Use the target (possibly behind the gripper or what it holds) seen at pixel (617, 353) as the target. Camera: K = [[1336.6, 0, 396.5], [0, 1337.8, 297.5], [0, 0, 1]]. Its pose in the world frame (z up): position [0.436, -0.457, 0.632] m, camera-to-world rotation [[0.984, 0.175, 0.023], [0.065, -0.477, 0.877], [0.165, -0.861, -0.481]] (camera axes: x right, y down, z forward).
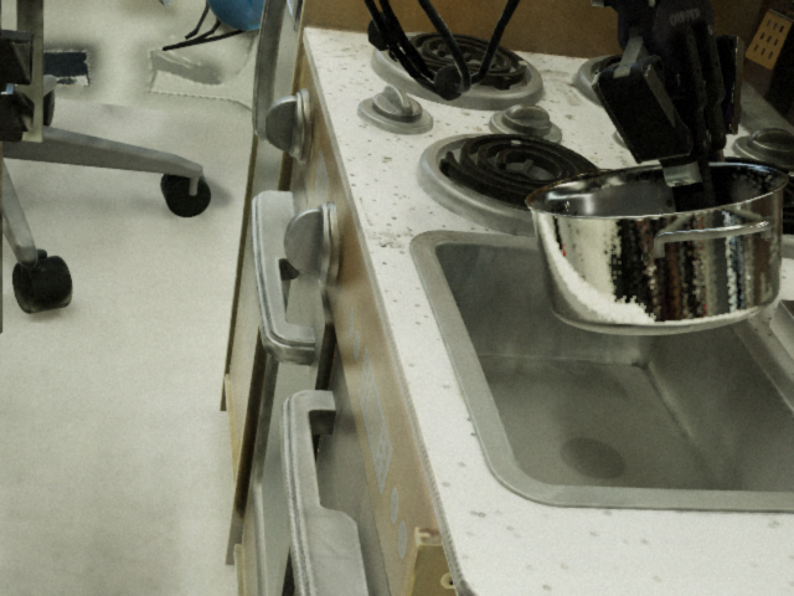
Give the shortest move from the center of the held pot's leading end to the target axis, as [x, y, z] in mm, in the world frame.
[-16.9, -4.6, 0.0]
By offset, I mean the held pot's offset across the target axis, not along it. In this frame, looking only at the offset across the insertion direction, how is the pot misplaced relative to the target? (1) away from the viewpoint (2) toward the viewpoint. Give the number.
1
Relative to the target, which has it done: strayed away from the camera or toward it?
away
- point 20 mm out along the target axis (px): [627, 320]
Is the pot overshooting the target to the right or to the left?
right
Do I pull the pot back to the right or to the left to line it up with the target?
left
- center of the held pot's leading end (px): [663, 307]
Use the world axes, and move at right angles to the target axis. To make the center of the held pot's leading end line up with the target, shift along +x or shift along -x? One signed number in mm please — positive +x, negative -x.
-16.9
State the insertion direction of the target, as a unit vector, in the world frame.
[0.00, 0.00, -1.00]
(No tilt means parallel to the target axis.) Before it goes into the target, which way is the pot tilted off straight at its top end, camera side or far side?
Far side
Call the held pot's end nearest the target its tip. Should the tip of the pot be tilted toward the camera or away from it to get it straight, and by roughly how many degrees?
Away from the camera, 9°
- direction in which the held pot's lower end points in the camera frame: [0.12, 0.96, 0.25]
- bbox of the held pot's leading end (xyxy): [561, 279, 768, 338]
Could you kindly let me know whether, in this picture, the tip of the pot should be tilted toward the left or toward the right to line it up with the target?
The tip should be tilted toward the left.
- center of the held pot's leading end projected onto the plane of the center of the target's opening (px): [648, 354]
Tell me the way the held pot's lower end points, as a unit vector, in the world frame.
[0.29, -0.23, -0.93]
